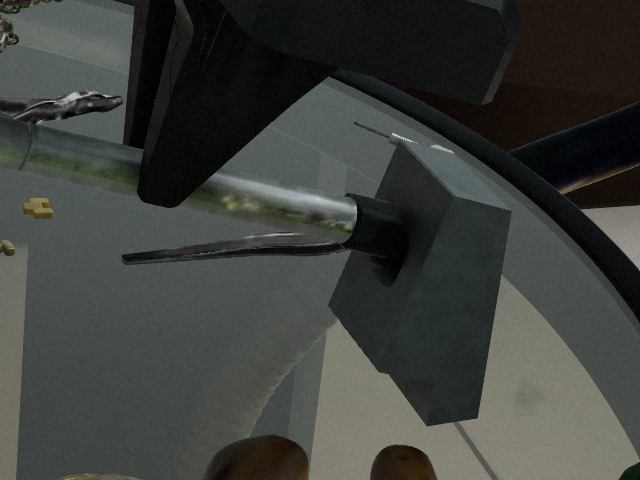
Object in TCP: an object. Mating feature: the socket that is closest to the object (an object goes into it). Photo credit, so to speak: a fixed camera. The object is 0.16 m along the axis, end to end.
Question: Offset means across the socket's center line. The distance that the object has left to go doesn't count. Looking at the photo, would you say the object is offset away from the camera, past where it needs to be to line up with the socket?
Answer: No
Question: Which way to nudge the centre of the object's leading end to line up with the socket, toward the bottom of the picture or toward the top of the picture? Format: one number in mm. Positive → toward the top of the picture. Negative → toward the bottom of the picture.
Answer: -6.1
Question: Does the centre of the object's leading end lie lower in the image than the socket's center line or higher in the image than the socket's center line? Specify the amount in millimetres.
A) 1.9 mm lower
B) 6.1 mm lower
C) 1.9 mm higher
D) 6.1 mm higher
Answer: D
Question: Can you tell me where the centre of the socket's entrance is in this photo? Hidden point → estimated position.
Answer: (389, 253)
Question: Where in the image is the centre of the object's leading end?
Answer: (390, 230)
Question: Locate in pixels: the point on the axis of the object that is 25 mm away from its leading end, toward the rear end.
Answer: (312, 212)
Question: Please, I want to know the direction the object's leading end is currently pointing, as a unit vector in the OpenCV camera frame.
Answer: [0.87, 0.19, 0.46]
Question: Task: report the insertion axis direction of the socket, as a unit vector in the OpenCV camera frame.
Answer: [0.86, 0.21, 0.47]
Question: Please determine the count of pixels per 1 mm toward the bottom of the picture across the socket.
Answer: 3.6
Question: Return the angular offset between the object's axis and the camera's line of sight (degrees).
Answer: 60.9
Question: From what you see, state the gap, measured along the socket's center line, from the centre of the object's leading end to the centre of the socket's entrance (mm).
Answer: 2.4
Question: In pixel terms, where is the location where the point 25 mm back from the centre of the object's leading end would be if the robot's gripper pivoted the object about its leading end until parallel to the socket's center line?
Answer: (312, 211)
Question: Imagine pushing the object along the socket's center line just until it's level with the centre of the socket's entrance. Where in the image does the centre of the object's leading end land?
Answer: (397, 232)
